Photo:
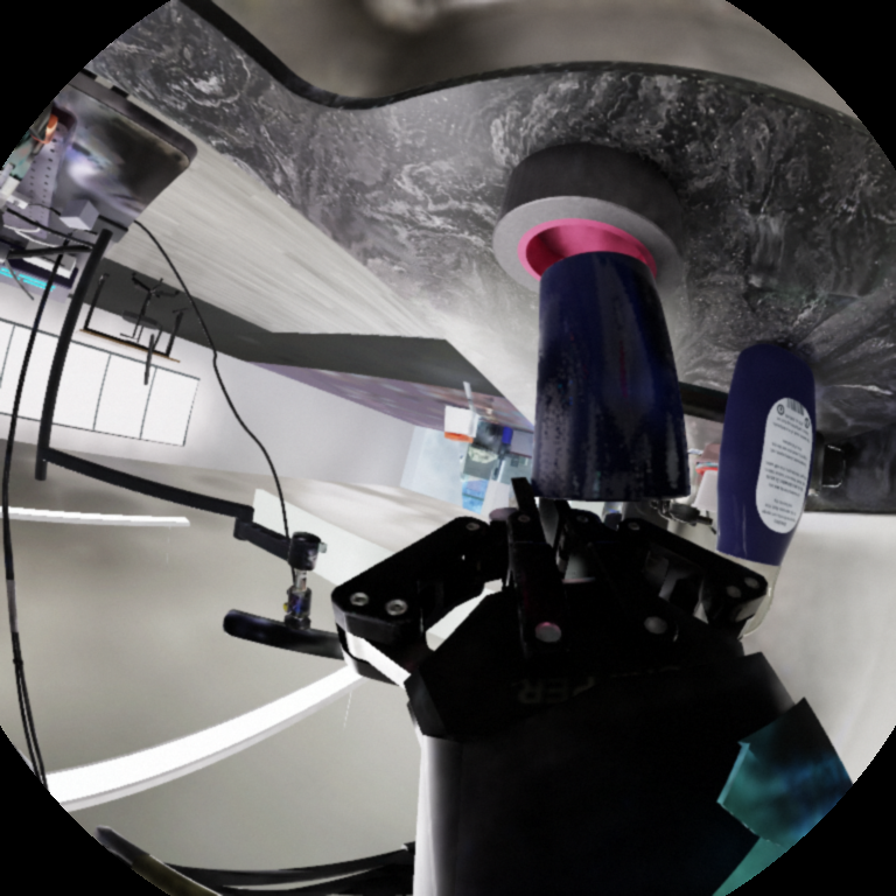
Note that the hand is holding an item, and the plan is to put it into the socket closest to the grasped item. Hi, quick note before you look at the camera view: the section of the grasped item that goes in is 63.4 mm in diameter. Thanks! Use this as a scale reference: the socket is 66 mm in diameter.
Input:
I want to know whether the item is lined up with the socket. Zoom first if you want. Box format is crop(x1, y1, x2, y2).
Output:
crop(380, 90, 830, 540)
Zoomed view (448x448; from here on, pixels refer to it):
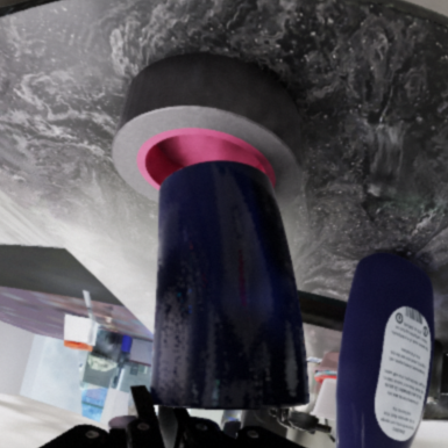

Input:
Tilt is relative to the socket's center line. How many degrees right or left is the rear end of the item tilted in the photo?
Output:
13.8° right.

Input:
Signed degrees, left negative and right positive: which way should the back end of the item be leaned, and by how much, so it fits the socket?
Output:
-13.8°

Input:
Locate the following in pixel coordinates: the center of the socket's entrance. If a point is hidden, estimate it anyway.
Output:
(205, 174)

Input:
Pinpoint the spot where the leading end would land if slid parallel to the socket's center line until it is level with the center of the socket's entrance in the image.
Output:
(217, 174)

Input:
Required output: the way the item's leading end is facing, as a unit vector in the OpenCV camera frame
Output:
[0.01, -1.00, 0.05]

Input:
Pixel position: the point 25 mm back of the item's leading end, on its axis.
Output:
(221, 233)

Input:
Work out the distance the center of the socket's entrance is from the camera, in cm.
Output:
20.4 cm

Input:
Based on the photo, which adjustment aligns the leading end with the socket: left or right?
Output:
left

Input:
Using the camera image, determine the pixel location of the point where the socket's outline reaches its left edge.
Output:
(145, 165)

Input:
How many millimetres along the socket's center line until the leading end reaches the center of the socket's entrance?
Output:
9.9 mm

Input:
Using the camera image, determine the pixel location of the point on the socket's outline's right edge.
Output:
(265, 186)

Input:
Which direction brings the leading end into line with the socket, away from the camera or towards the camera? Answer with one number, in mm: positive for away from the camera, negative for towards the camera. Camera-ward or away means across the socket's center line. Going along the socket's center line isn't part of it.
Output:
1.9

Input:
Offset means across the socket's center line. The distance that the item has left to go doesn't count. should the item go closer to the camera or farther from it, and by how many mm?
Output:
farther from the camera, 1.9 mm

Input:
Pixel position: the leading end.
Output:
(215, 189)

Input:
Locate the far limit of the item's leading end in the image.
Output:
(210, 213)
